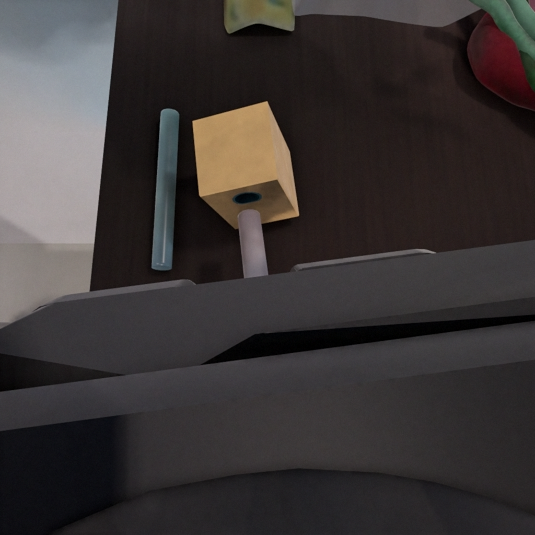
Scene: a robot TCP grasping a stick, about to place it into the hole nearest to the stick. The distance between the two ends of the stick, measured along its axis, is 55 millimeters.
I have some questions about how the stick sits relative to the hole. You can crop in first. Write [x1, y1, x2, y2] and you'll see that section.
[190, 180, 330, 320]
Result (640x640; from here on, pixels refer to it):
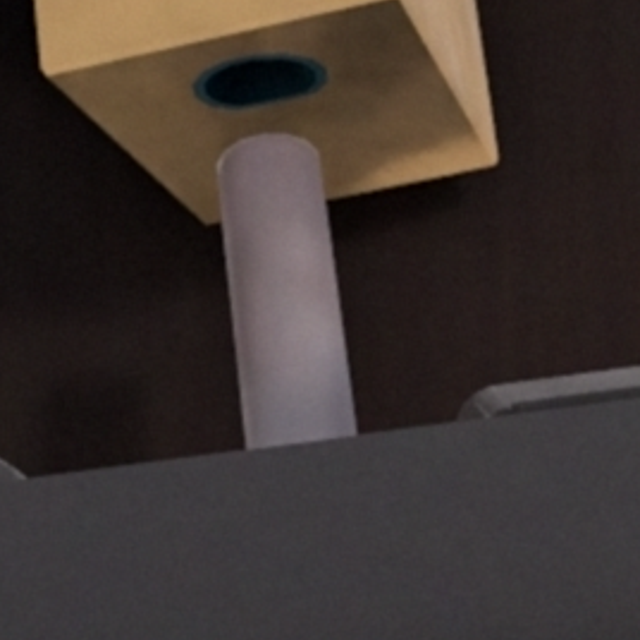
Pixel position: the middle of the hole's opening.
(260, 83)
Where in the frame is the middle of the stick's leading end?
(268, 164)
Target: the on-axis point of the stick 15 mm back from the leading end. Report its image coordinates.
(289, 338)
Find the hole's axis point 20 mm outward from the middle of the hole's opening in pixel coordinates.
(290, 336)
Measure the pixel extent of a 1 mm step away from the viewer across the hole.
5.3
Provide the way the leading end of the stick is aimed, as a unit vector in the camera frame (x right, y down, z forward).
[-0.12, -0.87, 0.48]
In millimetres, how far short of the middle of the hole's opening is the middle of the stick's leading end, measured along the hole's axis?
7.2 mm
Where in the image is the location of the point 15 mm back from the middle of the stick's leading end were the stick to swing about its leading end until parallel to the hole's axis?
(291, 359)
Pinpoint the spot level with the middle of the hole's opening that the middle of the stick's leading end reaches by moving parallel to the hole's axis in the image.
(257, 74)
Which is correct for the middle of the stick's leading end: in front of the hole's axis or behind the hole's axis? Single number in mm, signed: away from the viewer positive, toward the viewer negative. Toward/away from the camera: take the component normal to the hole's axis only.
-1.6
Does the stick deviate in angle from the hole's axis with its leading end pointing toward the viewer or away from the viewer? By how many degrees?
14.4° away
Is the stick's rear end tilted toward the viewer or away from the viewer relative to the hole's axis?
toward
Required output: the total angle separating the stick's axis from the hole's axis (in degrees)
14.4
